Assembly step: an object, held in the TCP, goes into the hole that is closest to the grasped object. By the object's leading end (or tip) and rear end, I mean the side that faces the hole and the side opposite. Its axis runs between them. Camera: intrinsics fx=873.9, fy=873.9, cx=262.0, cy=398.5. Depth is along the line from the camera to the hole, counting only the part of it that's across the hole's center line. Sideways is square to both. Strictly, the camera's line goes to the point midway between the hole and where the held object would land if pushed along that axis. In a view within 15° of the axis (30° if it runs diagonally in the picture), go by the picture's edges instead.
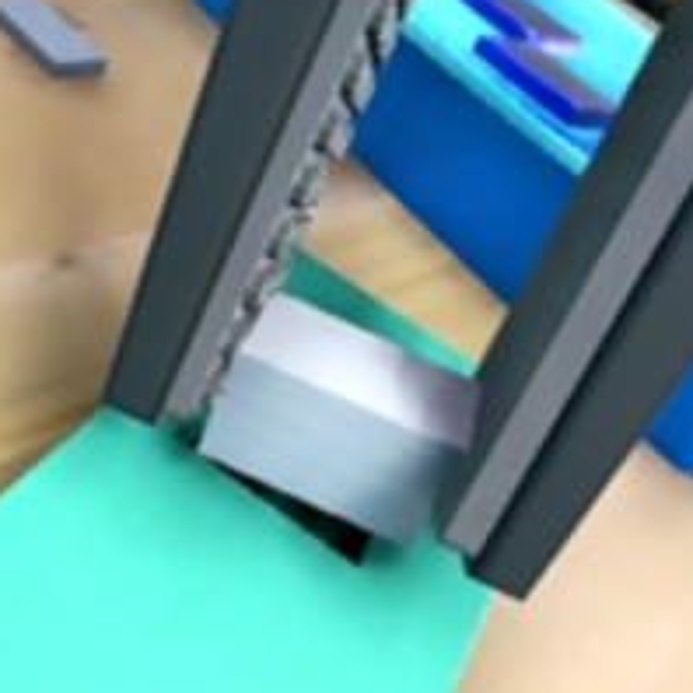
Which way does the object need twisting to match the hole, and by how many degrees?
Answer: Clockwise, 12°

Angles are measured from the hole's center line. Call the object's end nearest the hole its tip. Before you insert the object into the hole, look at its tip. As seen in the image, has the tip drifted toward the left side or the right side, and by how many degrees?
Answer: The right side, 3 degrees

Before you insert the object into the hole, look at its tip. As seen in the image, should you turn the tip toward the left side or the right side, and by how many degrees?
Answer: The left side, 3 degrees

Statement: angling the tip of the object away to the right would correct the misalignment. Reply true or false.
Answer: false

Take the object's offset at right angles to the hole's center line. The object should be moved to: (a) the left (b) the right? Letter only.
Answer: a

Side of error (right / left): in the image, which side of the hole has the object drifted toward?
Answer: Right

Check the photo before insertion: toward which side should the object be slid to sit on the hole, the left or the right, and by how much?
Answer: The left, 1.8 mm

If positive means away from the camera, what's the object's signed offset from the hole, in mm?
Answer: -2.1 mm
